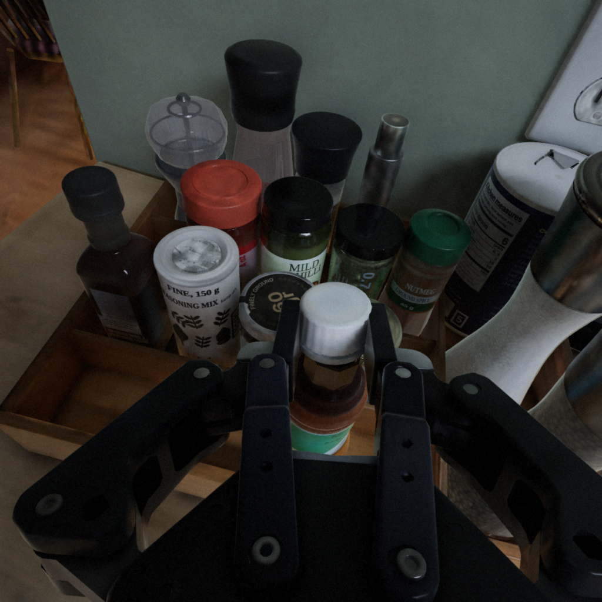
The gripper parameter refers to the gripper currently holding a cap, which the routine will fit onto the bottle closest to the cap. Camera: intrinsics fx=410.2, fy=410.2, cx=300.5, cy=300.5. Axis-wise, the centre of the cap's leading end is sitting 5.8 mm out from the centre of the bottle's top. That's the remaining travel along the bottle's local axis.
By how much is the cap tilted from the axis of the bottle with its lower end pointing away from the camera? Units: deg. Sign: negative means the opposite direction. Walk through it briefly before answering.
Lower end at (332, 337)
10 mm back along its center line: (334, 319)
If it were straight, that would be at (336, 323)
The difference has a component of 3.4 px further from the camera
At about 2.02 px/mm, that's 3.4 / 2.02 = 1.7 mm
Its back end leans asin(1.7 / 10) = 10° that way, so its lower end points nearer to the camera
Answer: -10

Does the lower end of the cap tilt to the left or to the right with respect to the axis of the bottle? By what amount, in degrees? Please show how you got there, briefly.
Lower end at (332, 337)
10 mm back along its center line: (334, 319)
If it were straight, that would be at (336, 323)
The difference has a component of 3.2 px to the left
At about 2.53 px/mm, that's 3.2 / 2.53 = 1.3 mm
Its back end leans asin(1.3 / 10) = 7° that way, so its lower end points to the right
Answer: 7° right

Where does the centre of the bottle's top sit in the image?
(335, 345)

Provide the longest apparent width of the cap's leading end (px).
73

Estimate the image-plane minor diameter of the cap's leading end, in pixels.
52

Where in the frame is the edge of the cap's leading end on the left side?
(297, 330)

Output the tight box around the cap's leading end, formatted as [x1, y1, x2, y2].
[296, 313, 368, 365]

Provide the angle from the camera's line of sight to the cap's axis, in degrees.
45

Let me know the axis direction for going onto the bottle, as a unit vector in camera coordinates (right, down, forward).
[-0.09, 0.62, 0.78]

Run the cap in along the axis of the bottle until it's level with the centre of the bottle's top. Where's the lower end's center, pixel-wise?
(330, 345)
